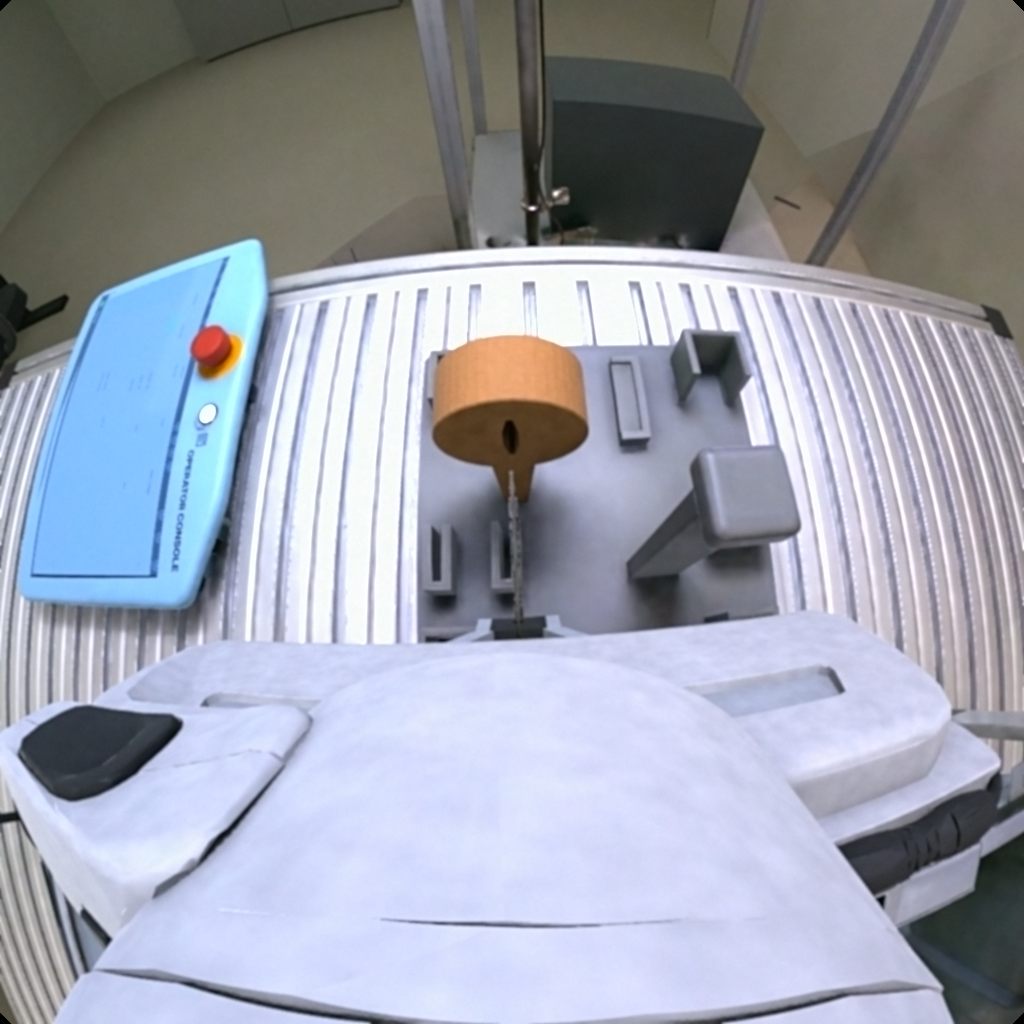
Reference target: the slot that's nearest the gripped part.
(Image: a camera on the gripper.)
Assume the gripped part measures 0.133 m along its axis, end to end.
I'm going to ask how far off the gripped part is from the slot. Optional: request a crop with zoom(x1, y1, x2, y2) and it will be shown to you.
zoom(370, 380, 720, 730)
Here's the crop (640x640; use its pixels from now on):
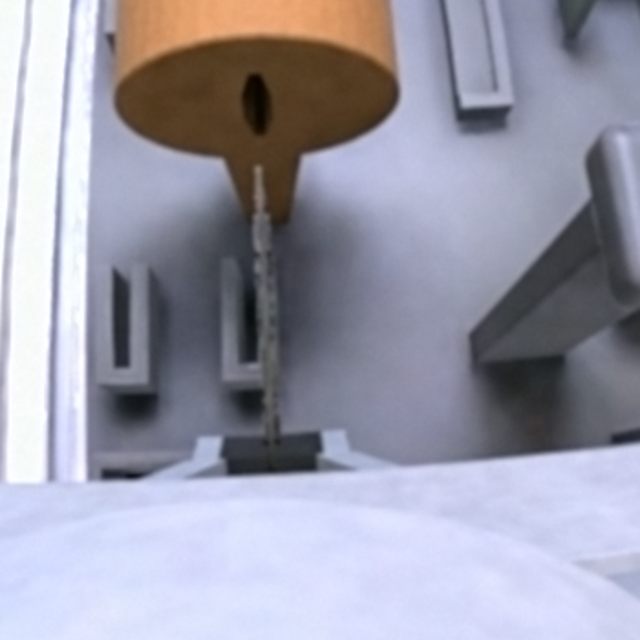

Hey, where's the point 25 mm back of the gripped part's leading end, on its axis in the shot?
(266, 294)

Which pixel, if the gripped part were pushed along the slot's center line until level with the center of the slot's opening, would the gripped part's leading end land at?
(258, 134)

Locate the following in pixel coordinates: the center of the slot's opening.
(257, 107)

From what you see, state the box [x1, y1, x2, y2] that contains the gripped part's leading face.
[255, 166, 265, 210]

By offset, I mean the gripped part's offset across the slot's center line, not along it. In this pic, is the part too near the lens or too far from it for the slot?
Too far

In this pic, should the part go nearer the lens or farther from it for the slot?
Nearer

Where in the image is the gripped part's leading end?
(260, 189)

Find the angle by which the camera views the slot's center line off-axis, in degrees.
65

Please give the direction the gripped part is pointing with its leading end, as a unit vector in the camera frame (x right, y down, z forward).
[-0.05, -0.96, 0.29]

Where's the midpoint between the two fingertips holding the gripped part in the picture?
(274, 466)
